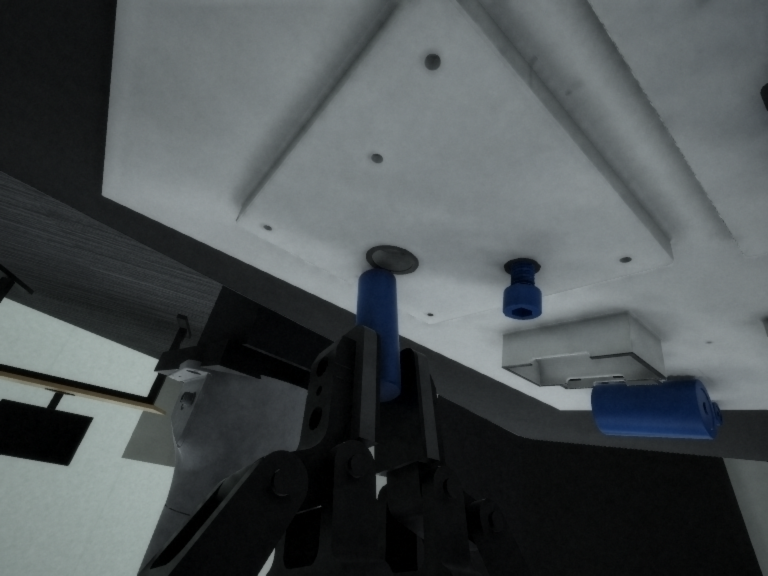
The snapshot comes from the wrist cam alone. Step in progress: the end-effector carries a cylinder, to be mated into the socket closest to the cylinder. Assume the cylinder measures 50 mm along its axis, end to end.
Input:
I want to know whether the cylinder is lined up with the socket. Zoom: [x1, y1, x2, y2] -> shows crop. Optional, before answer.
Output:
[310, 220, 460, 370]
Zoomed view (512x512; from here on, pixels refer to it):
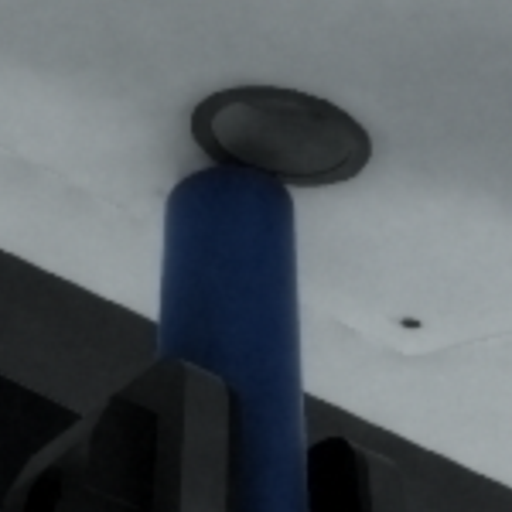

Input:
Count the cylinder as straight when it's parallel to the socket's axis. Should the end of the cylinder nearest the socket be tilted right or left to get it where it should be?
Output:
right

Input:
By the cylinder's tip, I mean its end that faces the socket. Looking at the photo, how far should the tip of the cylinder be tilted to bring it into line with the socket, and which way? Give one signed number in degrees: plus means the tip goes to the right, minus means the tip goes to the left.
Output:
10°

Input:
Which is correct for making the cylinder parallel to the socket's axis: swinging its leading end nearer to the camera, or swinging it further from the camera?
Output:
Nearer

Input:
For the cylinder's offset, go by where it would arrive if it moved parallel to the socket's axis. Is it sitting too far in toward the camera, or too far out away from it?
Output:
Too far out away from it

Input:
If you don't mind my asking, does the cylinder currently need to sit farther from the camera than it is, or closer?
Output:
closer

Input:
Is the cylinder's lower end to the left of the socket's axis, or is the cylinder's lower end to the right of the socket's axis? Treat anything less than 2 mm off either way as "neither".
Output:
Left

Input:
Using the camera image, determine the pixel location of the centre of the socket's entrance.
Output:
(280, 140)

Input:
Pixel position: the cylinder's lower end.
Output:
(229, 208)

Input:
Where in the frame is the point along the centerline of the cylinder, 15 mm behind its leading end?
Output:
(230, 302)

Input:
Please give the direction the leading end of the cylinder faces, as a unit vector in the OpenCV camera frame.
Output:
[-0.02, -0.73, 0.68]

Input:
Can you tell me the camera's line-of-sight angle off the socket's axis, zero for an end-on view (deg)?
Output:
59

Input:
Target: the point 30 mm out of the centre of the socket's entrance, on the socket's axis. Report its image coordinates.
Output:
(232, 375)

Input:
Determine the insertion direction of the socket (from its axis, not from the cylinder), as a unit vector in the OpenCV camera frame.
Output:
[0.18, -0.87, 0.45]

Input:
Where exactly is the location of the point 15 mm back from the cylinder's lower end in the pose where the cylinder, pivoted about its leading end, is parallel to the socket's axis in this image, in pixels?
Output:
(205, 318)

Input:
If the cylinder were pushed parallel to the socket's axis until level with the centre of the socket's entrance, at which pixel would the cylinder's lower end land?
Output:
(237, 172)

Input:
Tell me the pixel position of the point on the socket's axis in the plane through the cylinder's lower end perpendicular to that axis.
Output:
(272, 177)
